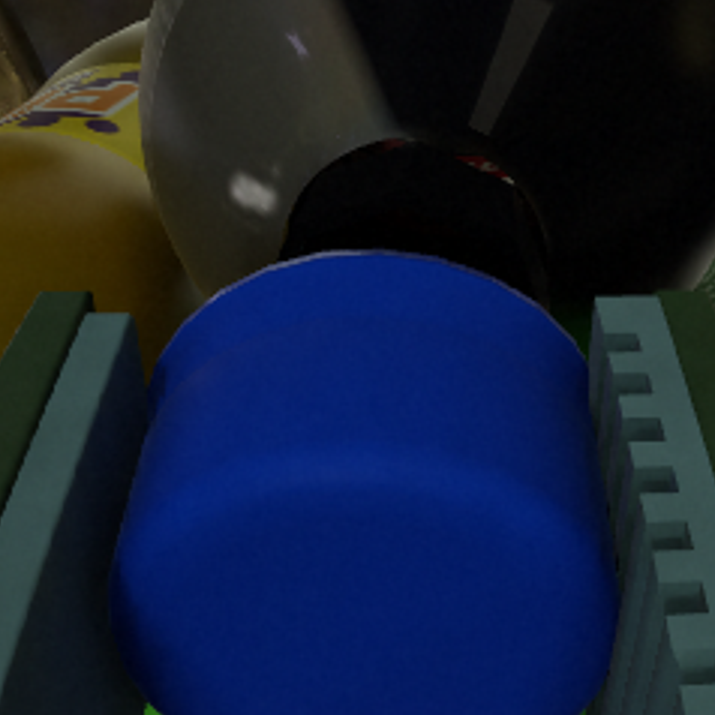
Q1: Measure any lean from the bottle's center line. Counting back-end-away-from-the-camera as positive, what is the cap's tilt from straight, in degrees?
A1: 9 degrees
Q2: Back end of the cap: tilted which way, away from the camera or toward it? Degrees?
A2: Away from the camera, 9°
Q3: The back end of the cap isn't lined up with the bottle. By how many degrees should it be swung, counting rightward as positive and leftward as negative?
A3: -6°
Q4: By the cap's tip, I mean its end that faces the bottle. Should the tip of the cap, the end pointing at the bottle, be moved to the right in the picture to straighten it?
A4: Yes
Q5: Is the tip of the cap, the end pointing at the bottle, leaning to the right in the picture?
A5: No
